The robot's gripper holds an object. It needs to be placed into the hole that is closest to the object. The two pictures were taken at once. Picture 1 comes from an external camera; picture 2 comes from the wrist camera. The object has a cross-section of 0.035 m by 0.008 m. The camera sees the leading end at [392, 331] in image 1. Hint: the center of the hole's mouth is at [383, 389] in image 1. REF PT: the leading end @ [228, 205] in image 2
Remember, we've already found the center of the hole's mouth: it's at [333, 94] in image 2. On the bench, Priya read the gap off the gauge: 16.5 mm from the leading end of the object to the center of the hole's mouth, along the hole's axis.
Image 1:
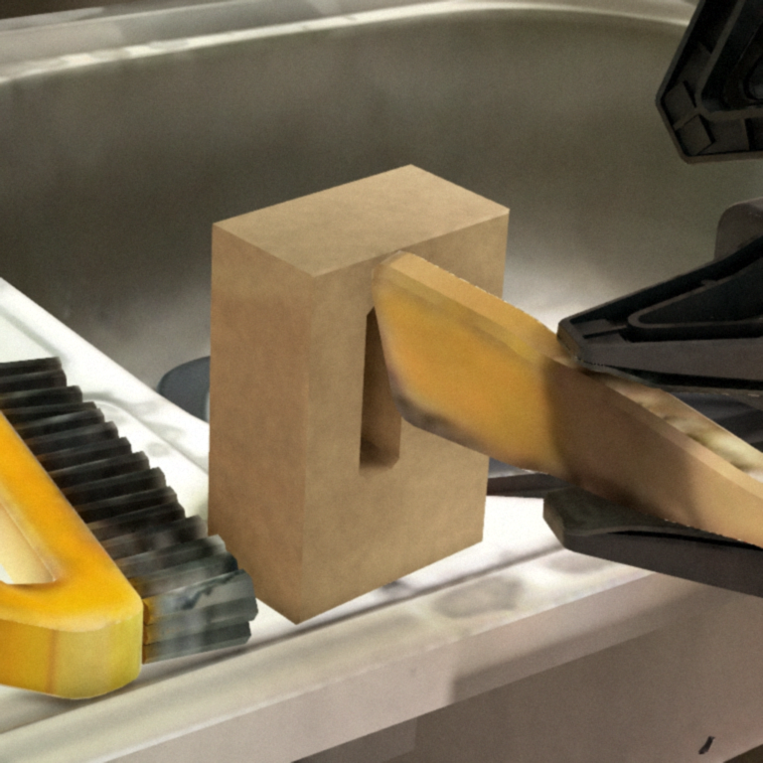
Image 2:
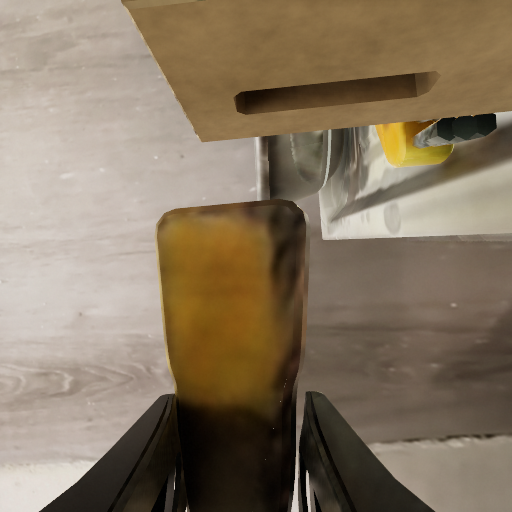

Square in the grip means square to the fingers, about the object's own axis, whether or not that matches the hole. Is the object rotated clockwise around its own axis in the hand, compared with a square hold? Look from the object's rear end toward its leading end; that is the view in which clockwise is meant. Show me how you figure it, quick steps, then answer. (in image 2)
Across its leading end, its midline runs from [166, 211] to [296, 198]
Square in the fingers, that would run from [159, 208] to [297, 202]
So it's rolled about 18° counterclockwise
Final answer: no

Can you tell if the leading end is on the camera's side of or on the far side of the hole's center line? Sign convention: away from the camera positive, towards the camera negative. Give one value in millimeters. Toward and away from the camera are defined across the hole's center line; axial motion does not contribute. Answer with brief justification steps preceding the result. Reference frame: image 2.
Image 2: leading end at [228, 205], hole at [333, 94]
Image 1: leading end at [392, 331], hole at [383, 389]
Let g be the gap along the axis, d the offset away from image 2's camera, and s the offset to the right in image 2
s ≈ -23.3 mm
In image 2 it looks 19.3 mm out along the axis: 0.92 g + 0.39 d + 0.05 s = 19.3
In image 1 it looks -3.6 mm out along the axis: 0.77 g - 0.51 d + 0.39 s = -3.6
Solving: g = 16.3 mm, d = 13.9 mm
Final answer: 13.9

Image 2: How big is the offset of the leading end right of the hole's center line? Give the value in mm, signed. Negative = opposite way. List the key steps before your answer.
Leading end at [228, 205], hole at [333, 94]
Gap along the axis ≈ 16.5 mm
Pushed straight in, it lands at [223, 133]
Its miss has a component of 112.8 px left
Scale that way ≈ 4.84 px/mm
Offset = 112.8 / 4.84 = 23.3 mm
Final answer: -23.3

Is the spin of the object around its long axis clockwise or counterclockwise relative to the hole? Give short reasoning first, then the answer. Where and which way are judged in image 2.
Across its leading end, its midline runs from [166, 211] to [296, 198]
Matched to the hole, that would run from [160, 208] to [298, 201]
So it's rolled about 14° counterclockwise
Final answer: counterclockwise

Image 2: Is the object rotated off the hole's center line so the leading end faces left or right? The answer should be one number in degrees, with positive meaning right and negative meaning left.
2

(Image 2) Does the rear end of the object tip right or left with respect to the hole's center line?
left
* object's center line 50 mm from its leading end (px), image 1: [598, 428]
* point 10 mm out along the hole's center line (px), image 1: [418, 408]
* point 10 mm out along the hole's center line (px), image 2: [338, 145]
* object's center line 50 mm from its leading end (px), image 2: [237, 436]
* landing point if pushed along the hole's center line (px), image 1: [331, 299]

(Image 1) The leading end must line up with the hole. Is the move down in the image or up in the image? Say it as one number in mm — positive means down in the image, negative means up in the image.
10.2

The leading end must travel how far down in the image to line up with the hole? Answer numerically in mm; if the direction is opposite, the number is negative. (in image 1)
10.2
